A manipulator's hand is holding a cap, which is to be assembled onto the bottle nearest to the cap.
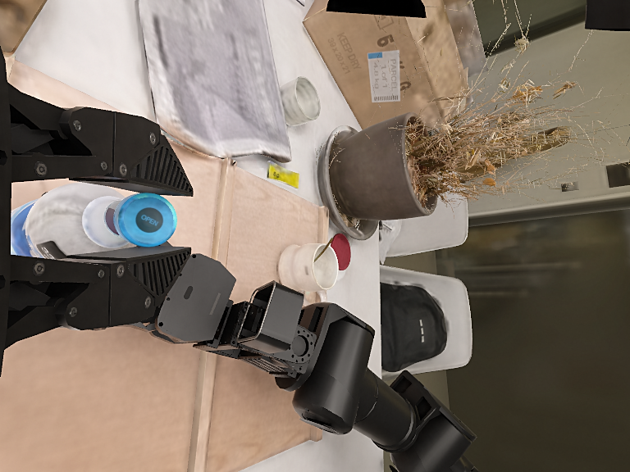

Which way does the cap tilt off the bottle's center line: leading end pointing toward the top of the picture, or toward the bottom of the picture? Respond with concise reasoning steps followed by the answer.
Leading end at (143, 219)
10 mm back along its center line: (147, 219)
If it were straight, that would be at (152, 217)
The difference has a component of 1.2 px toward the bottom of the picture
At about 1.77 px/mm, that's 1.2 / 1.77 = 0.7 mm
Its back end leans asin(0.7 / 10) = 4° that way, so its leading end points toward the top of the picture
Final answer: Up

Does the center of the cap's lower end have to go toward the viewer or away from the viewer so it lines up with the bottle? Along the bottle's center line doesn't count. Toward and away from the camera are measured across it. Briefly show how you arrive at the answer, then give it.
Leading end at (143, 219), bottle at (124, 218)
Gap along the axis ≈ 15.9 mm
Pushed straight on, it lands at (129, 222)
Its miss has a component of 4.0 px away from the viewer
Scale that way ≈ 1.62 px/mm
Offset = 4.0 / 1.62 = 2.5 mm
Final answer: Toward

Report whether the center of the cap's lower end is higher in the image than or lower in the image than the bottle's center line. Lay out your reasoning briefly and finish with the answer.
Leading end at (143, 219), bottle at (124, 218)
Gap along the axis ≈ 15.9 mm
Pushed straight on, it lands at (129, 222)
Its miss has a component of 5.1 px toward the bottom of the picture
Scale that way ≈ 1.65 px/mm
Offset = 5.1 / 1.65 = 3.1 mm
Final answer: Lower

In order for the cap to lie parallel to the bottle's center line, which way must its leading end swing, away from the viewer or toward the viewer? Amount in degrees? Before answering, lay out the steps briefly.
Leading end at (143, 219)
10 mm back along its center line: (147, 219)
If it were straight, that would be at (152, 217)
The difference has a component of 5.6 px toward the viewer
At about 1.65 px/mm, that's 5.6 / 1.65 = 3.4 mm
Its back end leans asin(3.4 / 10) = 20° that way, so its leading end points away from the viewer
Final answer: Toward, 20 degrees

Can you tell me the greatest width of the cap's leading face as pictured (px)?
57 px

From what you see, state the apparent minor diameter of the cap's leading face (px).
52 px

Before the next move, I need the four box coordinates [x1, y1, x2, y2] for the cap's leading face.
[113, 193, 170, 245]

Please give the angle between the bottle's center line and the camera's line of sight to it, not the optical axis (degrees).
27 degrees

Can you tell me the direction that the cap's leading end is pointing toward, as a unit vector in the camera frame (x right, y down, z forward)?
[-0.60, -0.06, 0.79]
